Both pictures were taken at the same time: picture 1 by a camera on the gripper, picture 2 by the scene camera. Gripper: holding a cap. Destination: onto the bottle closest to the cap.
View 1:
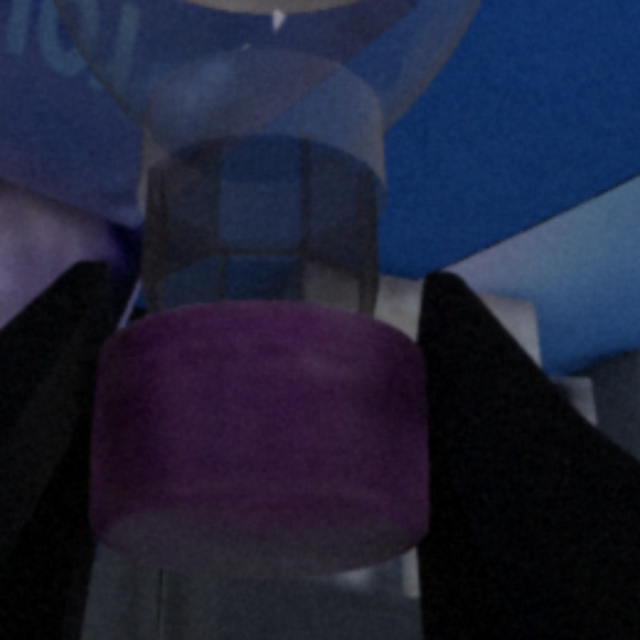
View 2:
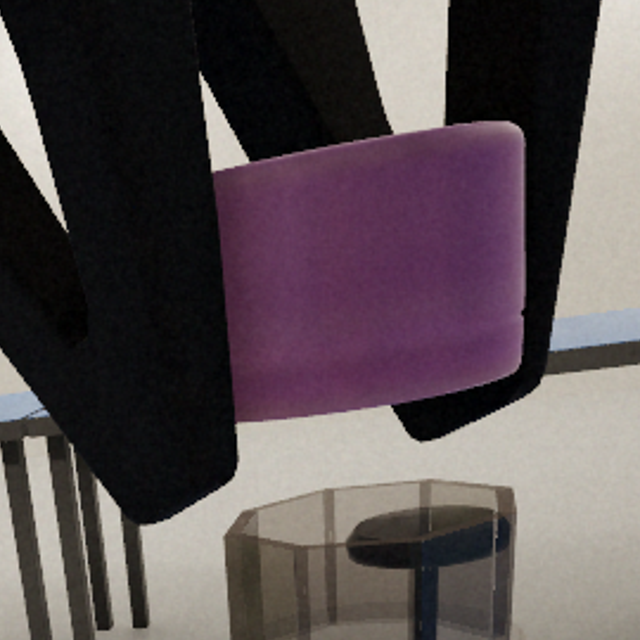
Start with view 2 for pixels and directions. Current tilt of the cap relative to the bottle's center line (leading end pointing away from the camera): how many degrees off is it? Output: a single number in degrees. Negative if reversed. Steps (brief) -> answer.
If it were straight, the cap would be seen about 83° from end-on
It's seen about 84° from end-on
Its back end leans 84 - 83 = 1° farther from the camera, so its leading end points closer to the camera
Answer: -1

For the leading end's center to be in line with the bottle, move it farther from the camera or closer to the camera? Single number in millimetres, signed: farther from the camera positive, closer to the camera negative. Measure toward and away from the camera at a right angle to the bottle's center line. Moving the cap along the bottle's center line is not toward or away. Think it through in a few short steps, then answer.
View 2: leading end at [327, 391], bottle at [368, 511]
View 1: leading end at [261, 370], bottle at [260, 303]
Let g be the gap along the axis, d the offset away from view 2's camera, and s the offset to the right in view 2
s ≈ -3.1 mm
In view 2 it looks 10.2 mm out along the axis: 0.98 g + 0.21 d = 10.2
In view 1 it looks 0.2 mm across the axis (right is positive): 0.63 d + 0.78 s = 0.2
Solving: g = 9.5 mm, d = 4.2 mm
Answer: -4.2

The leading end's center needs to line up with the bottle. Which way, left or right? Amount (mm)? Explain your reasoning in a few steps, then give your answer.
Leading end at [327, 391], bottle at [368, 511]
Gap along the axis ≈ 9.5 mm
Pushed straight on, it lands at [330, 505]
Its miss has a component of 37.4 px left
Scale that way ≈ 11.95 px/mm
Offset = 37.4 / 11.95 = 3.1 mm
Answer: Right, 3.1 mm
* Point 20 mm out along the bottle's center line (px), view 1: [257, 492]
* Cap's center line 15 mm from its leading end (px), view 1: [258, 523]
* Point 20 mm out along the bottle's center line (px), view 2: [365, 247]
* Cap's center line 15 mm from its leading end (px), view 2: [322, 188]
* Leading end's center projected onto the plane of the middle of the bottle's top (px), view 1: [262, 280]
